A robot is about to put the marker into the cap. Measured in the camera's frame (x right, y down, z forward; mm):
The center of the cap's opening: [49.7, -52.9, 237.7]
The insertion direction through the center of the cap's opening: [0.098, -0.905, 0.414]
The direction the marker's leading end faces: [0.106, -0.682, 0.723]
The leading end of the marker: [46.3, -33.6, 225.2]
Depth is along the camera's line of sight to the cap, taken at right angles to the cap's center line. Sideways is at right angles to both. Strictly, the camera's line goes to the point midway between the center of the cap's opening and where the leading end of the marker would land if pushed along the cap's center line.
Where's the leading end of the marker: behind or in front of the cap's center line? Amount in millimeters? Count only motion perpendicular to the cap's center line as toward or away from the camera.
4 mm in front
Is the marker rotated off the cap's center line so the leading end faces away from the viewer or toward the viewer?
Away
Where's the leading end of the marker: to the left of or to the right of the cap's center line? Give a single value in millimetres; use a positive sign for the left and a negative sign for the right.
1
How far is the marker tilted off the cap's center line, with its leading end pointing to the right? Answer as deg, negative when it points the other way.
-3
